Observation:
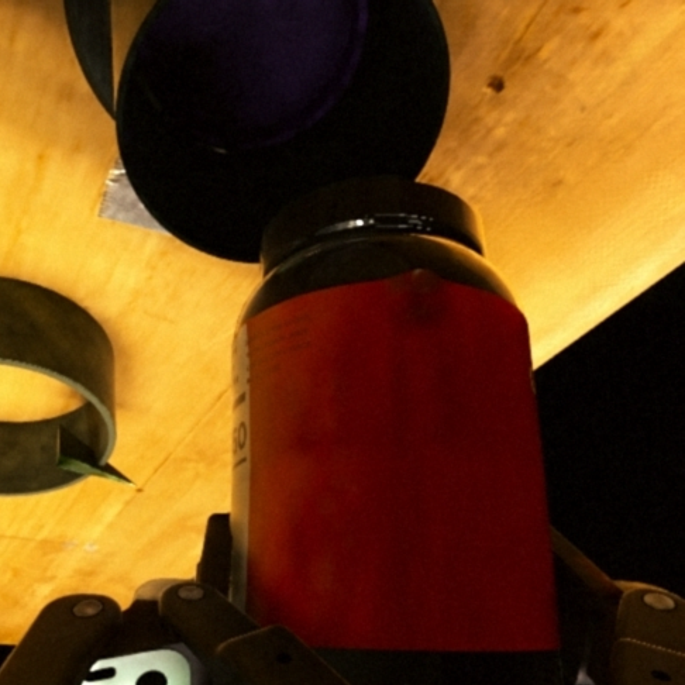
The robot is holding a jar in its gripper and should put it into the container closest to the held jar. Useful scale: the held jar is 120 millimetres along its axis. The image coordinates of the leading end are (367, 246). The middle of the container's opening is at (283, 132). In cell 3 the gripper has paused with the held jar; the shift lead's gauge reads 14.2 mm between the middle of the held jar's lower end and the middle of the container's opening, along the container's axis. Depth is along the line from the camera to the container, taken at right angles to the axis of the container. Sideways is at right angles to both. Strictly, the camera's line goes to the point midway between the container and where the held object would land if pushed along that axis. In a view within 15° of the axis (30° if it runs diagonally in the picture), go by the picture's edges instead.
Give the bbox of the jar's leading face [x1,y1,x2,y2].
[260, 174, 481, 297]

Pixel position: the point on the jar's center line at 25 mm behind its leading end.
(371, 334)

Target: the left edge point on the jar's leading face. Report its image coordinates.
(264, 263)

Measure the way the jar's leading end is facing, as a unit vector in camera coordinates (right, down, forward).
[0.02, -0.97, 0.25]

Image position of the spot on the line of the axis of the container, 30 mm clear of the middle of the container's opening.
(306, 209)

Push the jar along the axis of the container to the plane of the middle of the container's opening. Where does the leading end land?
(355, 212)

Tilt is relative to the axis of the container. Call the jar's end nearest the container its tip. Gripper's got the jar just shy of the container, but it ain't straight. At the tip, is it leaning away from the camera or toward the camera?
Toward

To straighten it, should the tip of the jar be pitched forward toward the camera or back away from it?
The tip should be pitched back away from the camera.

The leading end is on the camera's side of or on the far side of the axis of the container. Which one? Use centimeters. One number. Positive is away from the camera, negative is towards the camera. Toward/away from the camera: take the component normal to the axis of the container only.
3.04

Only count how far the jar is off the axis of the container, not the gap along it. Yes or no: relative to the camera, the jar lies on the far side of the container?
Yes

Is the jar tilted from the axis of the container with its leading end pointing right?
yes

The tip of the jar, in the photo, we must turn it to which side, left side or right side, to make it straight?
left

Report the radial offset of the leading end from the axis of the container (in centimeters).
3.22
